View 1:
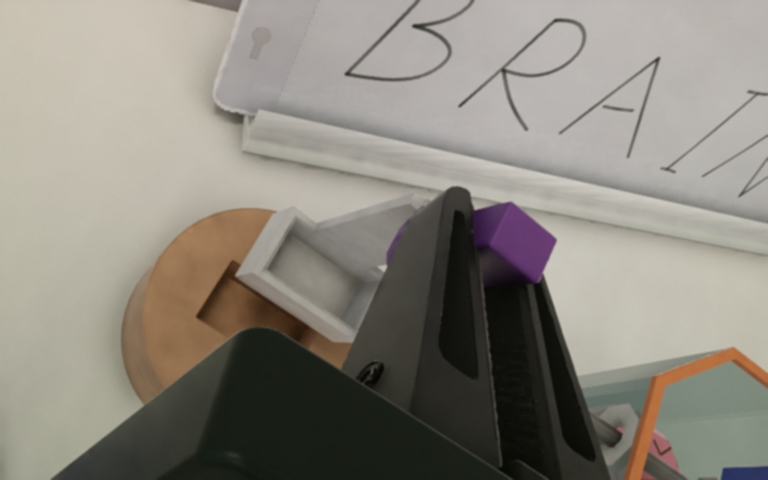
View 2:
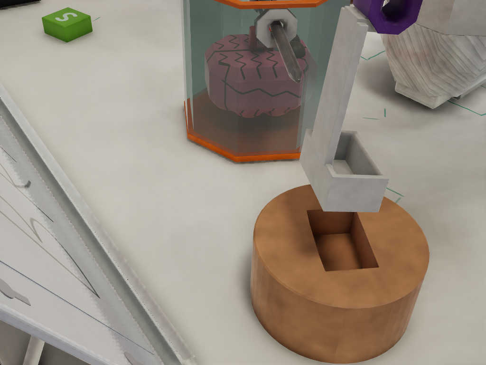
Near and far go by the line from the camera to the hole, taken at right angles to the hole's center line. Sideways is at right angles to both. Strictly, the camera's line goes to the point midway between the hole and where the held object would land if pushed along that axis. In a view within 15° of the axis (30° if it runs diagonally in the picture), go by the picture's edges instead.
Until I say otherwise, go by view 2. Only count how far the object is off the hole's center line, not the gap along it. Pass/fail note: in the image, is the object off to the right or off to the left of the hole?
Off to the left
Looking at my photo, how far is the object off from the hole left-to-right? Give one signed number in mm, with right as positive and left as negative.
-6 mm
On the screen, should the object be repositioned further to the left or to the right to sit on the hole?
It should be repositioned further to the right.
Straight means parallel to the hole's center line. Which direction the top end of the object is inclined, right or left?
It is inclined to the right.
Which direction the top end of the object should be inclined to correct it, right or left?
It should be inclined to the left.
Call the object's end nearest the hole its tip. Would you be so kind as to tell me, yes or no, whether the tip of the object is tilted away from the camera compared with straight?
No
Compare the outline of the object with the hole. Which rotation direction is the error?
Counterclockwise
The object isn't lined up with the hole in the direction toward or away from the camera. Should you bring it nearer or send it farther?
Farther
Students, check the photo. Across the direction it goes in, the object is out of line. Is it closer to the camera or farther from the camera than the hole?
Closer
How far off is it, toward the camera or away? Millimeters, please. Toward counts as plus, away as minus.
+4 mm
